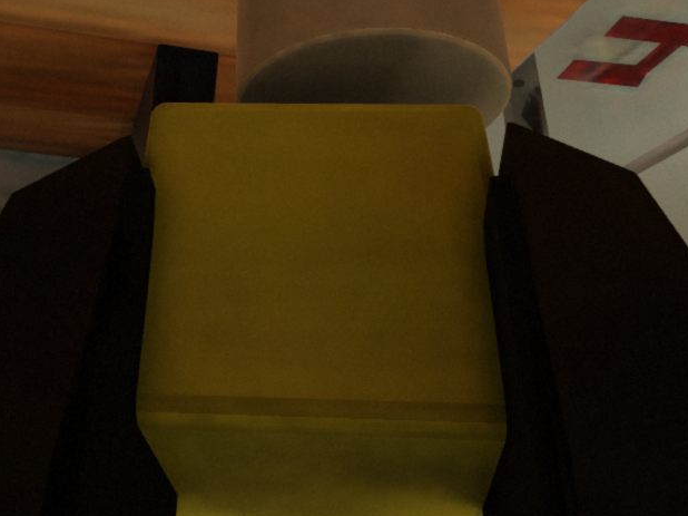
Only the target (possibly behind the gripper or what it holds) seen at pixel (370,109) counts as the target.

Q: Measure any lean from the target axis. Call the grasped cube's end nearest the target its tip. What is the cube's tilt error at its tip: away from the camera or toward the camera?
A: The tip is off by 12.4° away from the camera.

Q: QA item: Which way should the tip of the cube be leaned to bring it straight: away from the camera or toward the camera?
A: The tip should be leaned 12.4° toward the camera.

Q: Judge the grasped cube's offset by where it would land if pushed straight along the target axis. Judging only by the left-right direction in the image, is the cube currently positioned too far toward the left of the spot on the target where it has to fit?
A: Yes

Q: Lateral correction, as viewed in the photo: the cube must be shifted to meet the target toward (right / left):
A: Right

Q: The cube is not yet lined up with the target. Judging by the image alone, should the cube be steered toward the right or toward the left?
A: Toward the right

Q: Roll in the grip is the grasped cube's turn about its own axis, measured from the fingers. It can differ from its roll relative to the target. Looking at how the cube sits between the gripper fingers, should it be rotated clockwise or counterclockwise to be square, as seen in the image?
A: Counterclockwise
